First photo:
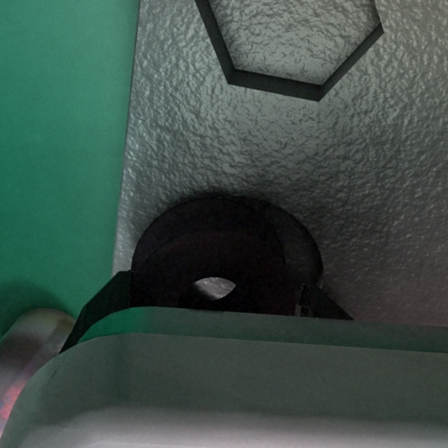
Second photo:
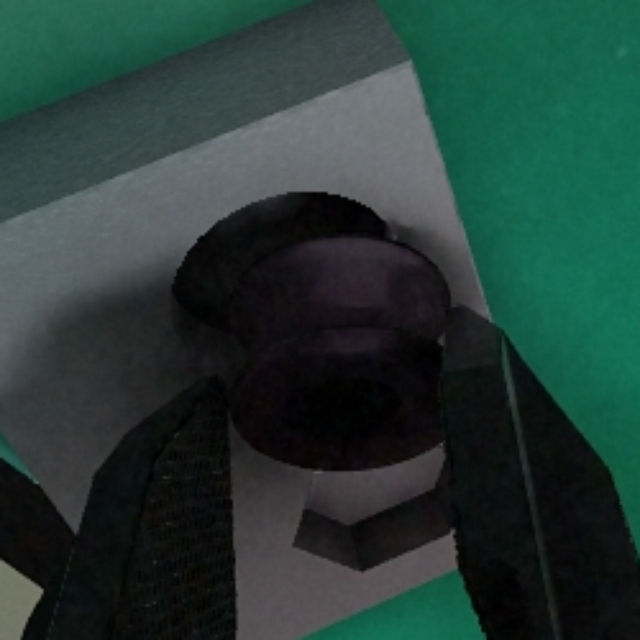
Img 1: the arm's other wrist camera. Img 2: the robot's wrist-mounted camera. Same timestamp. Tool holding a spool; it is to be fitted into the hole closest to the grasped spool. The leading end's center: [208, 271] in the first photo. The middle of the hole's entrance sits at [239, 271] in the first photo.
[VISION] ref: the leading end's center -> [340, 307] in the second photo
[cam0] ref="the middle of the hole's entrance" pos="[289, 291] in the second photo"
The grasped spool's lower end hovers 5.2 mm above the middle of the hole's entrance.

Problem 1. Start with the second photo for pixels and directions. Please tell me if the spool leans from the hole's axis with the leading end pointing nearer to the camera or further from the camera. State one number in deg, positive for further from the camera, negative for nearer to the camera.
-7

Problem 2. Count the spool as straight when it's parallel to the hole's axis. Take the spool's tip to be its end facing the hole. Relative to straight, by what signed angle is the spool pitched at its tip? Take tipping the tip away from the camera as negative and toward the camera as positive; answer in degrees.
+7°

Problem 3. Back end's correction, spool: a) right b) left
a
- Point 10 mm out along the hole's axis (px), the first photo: [232, 297]
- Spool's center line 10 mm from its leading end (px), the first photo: [212, 294]
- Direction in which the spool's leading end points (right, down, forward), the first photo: [-0.08, -0.39, 0.92]
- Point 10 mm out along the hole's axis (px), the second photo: [304, 339]
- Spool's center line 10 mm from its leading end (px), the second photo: [344, 367]
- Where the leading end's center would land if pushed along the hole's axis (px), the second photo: [332, 283]
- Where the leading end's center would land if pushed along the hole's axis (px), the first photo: [212, 258]
